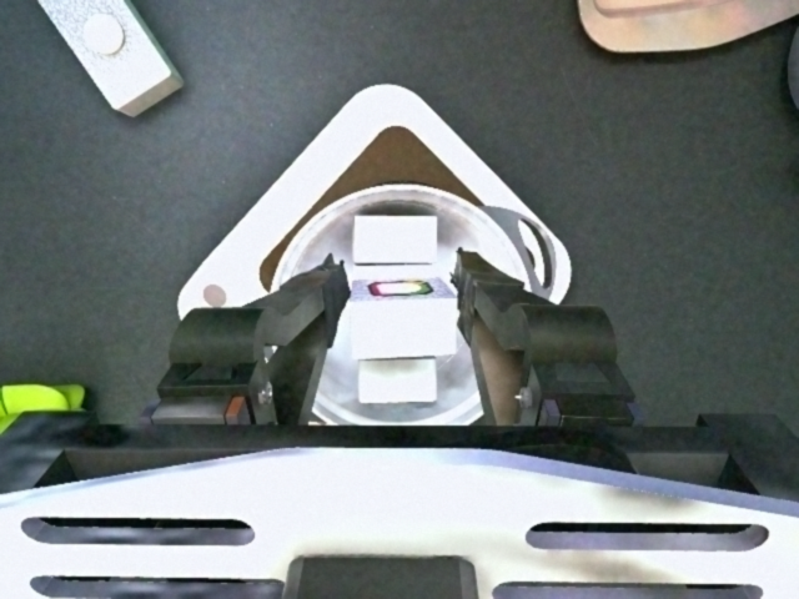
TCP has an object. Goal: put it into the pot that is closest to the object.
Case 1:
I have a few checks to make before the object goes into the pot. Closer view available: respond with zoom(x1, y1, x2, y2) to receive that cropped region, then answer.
zoom(160, 110, 630, 580)
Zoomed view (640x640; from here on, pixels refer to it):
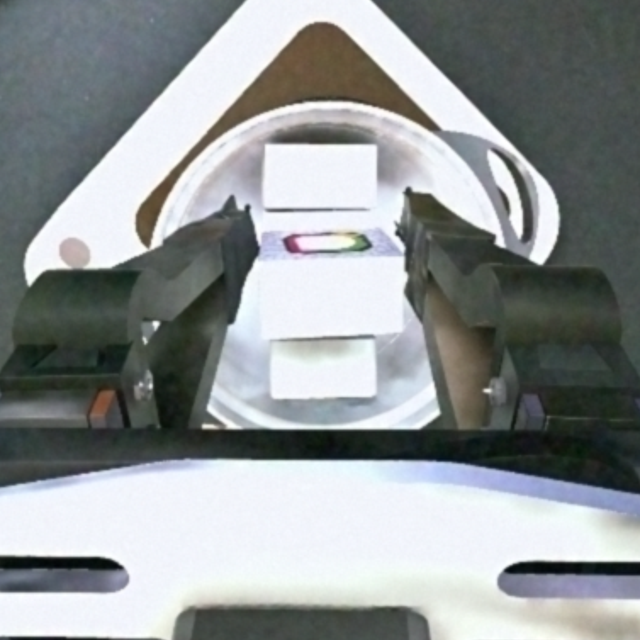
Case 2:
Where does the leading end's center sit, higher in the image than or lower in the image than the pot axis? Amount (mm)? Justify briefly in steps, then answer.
Leading end at [322, 262], pot at [330, 285]
Gap along the axis ≈ 4.9 mm
Pushed straight in, it lands at [321, 259]
Its miss has a component of 25.3 px toward the top of the picture
Scale that way ≈ 3.12 px/mm
Offset = 25.3 / 3.12 = 8.1 mm
Answer: higher, 8.1 mm
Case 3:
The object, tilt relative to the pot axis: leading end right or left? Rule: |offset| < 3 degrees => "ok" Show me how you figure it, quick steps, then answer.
Leading end at [322, 262]
50 mm back along its center line: [340, 315]
If it were straight, that would be at [336, 297]
The difference has a component of 4.7 px right
At about 4.26 px/mm, that's 4.7 / 4.26 = 1.1 mm
Its rear end leans asin(1.1 / 50) = 1° that way, so its leading end points left
Answer: ok
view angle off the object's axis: 15 degrees
